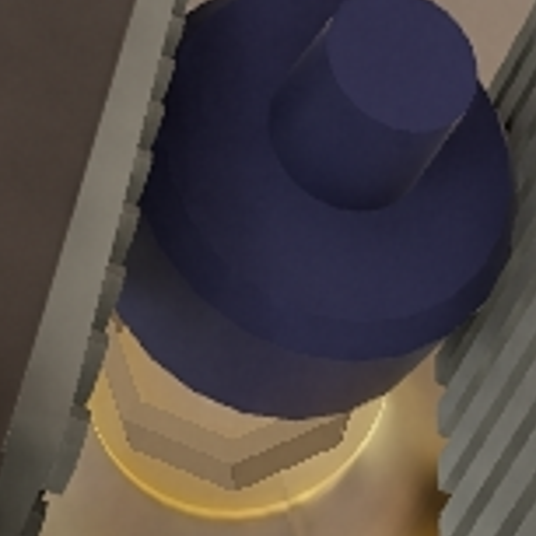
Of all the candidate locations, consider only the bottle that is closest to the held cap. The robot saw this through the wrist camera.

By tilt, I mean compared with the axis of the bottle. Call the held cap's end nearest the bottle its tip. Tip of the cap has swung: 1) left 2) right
1
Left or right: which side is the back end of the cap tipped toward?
Right
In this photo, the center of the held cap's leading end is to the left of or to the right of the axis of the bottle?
Right
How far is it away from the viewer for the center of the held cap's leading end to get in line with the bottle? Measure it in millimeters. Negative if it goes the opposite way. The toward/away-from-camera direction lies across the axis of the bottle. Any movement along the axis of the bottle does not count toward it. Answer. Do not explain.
-3
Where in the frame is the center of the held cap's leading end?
[279, 222]
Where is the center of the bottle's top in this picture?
[237, 307]
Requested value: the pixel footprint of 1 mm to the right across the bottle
15.0
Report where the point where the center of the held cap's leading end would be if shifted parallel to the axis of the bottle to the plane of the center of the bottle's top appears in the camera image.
[279, 259]
